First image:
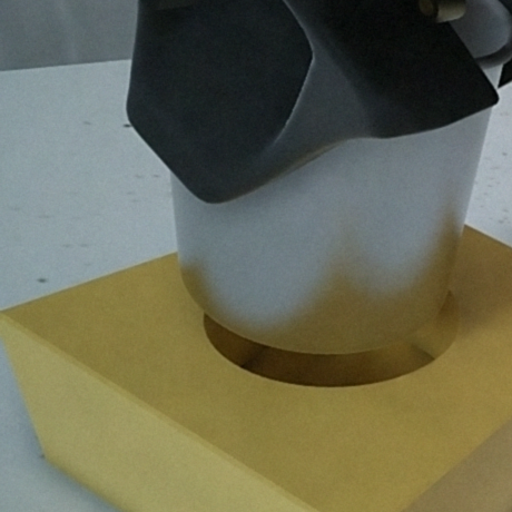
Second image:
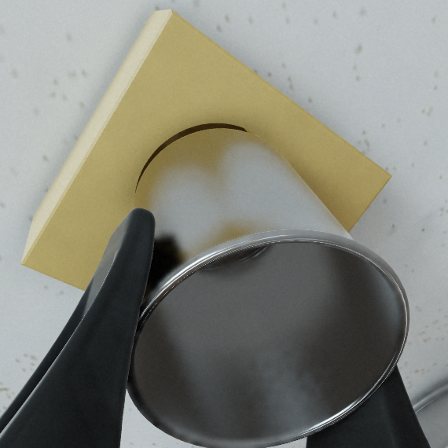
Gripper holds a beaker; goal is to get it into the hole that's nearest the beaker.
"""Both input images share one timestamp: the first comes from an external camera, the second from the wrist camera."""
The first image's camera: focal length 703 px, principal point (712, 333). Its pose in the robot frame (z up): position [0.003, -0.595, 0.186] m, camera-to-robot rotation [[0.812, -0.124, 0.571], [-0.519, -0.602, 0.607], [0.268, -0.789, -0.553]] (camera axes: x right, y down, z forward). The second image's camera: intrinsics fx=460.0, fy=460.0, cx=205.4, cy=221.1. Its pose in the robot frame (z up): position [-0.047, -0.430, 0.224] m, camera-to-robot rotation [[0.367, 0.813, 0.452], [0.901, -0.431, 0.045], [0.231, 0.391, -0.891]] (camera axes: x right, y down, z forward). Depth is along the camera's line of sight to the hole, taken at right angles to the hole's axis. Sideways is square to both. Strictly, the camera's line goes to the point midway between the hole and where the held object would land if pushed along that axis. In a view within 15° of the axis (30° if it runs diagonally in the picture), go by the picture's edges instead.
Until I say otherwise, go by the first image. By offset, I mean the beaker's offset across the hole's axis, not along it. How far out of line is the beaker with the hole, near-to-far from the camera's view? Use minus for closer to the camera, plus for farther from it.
-1.2 mm
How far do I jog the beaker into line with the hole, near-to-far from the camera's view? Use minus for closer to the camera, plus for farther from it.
+1.2 mm
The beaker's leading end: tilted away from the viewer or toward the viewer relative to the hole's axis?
away
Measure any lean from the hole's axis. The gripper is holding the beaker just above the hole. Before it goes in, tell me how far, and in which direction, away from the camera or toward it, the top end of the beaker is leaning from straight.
6 degrees, toward the camera
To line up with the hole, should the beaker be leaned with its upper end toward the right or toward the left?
Its upper end should be leaned toward the left.
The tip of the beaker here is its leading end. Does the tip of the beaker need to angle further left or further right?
Further right
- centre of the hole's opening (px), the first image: (341, 311)
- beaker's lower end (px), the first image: (324, 278)
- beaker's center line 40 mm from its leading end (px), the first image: (335, 149)
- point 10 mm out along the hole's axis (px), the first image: (341, 282)
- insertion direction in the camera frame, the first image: [-0.27, 0.79, 0.55]
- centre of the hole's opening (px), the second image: (212, 200)
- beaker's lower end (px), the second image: (215, 203)
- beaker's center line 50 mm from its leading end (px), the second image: (243, 282)
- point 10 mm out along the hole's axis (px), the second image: (218, 209)
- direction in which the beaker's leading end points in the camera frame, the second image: [-0.15, -0.49, 0.86]
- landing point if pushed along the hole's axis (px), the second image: (207, 193)
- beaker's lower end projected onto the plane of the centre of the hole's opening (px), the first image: (326, 314)
